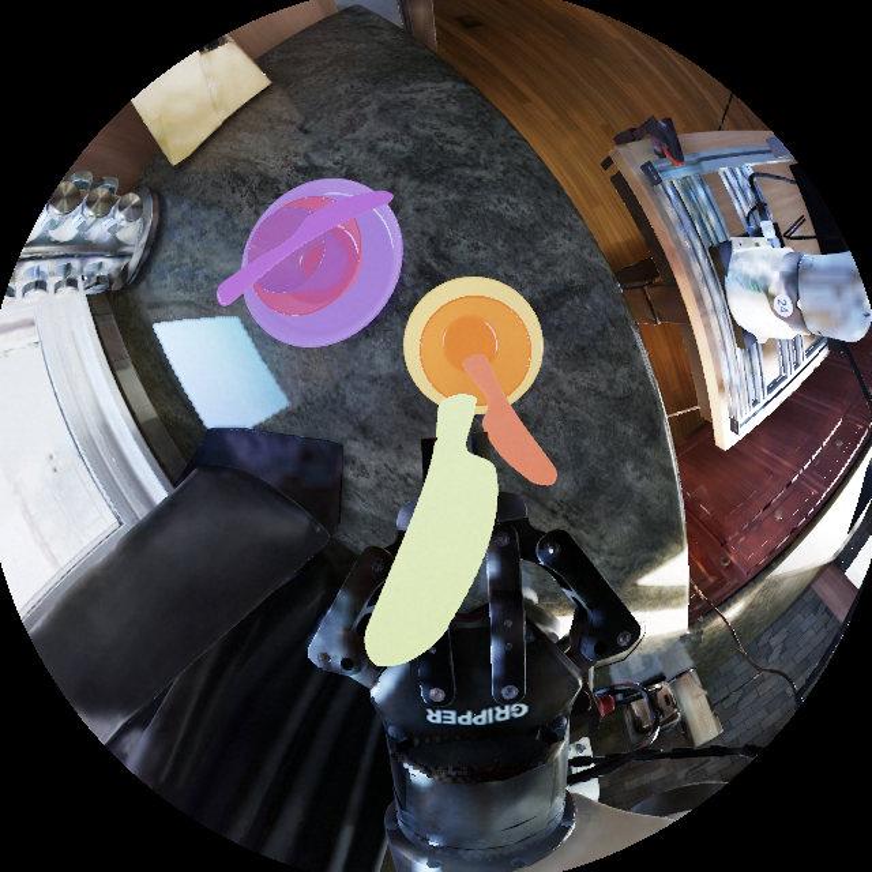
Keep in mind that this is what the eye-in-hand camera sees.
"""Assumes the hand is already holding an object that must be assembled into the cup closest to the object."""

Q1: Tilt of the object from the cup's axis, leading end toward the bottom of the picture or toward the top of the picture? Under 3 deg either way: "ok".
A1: ok
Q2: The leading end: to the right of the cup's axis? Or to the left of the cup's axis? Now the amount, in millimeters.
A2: 11.0 mm left
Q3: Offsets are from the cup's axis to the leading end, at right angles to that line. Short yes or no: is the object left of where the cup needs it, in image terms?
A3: Yes
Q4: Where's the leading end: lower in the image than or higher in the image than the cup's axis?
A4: lower
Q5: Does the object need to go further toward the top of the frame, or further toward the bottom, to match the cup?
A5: Further toward the top
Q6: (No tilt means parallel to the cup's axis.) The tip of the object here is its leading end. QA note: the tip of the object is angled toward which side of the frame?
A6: Right
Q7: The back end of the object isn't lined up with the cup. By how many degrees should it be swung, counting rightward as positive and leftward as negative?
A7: +4°
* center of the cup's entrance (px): [476, 351]
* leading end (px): [459, 396]
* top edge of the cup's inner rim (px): [476, 297]
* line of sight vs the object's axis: 13 deg
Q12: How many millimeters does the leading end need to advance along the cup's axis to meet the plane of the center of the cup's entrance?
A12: Unclear from nearly end-on: about 0 to 20 mm. A look from the side would settle it.
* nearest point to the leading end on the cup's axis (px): [477, 353]
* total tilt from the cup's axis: 4 deg
